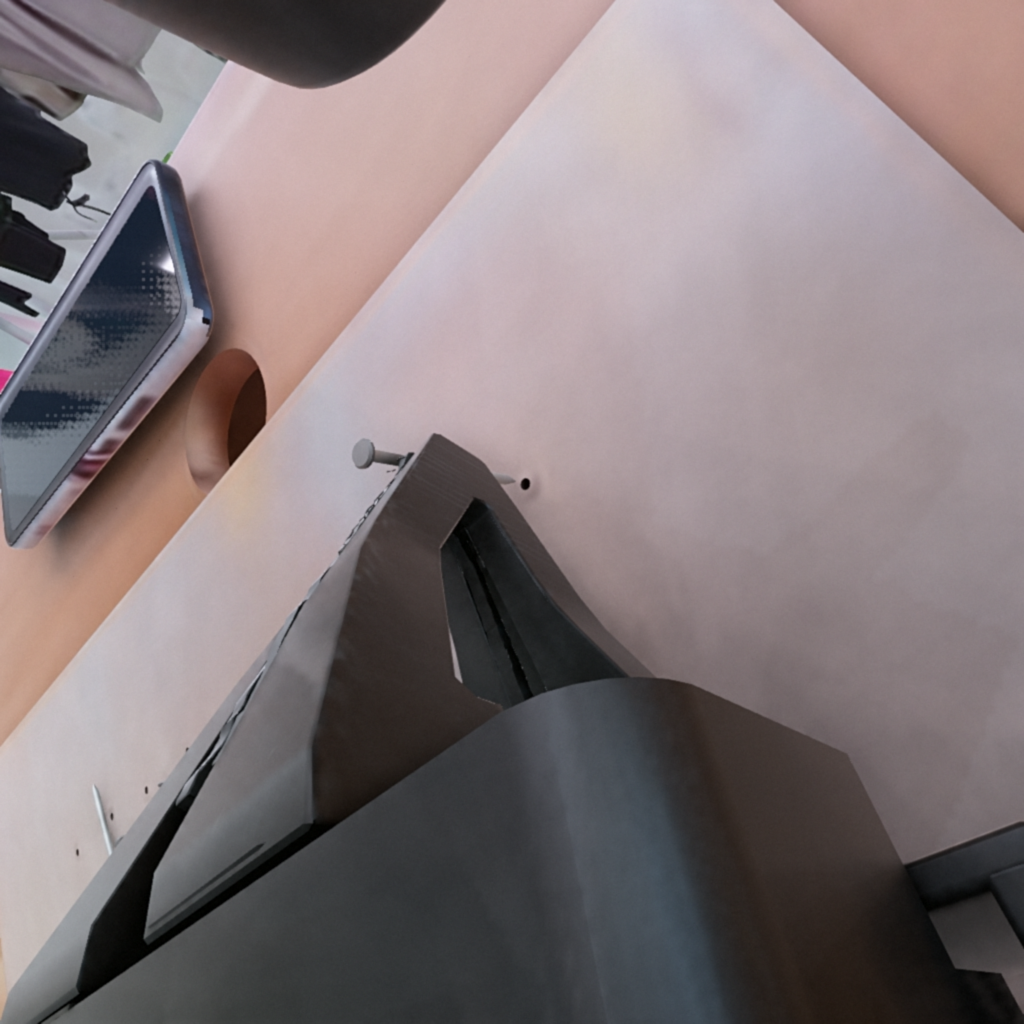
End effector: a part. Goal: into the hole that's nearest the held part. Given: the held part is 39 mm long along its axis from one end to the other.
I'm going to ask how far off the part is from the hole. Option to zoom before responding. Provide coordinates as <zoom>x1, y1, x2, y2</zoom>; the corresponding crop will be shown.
<zoom>470, 420, 570, 520</zoom>
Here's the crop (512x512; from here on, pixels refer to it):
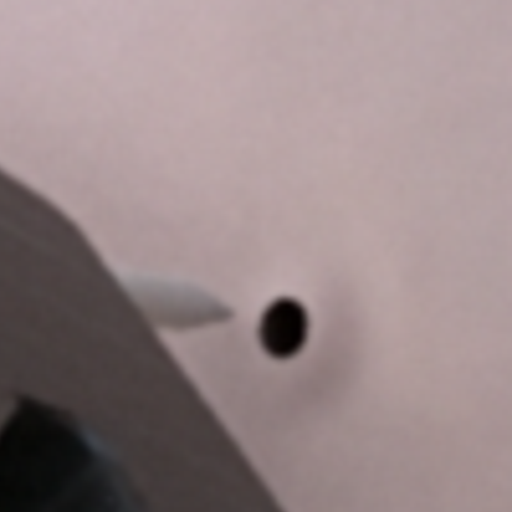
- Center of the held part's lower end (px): (230, 314)
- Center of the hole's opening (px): (283, 327)

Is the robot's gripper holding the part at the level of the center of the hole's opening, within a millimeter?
Yes
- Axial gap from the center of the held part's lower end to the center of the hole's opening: 0.5 mm

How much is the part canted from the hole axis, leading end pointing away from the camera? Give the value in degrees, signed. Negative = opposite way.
-0.7

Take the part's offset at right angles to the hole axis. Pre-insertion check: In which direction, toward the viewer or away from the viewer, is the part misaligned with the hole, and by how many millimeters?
Away from the viewer, 2.3 mm

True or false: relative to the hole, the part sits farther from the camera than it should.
True
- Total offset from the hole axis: 2.3 mm
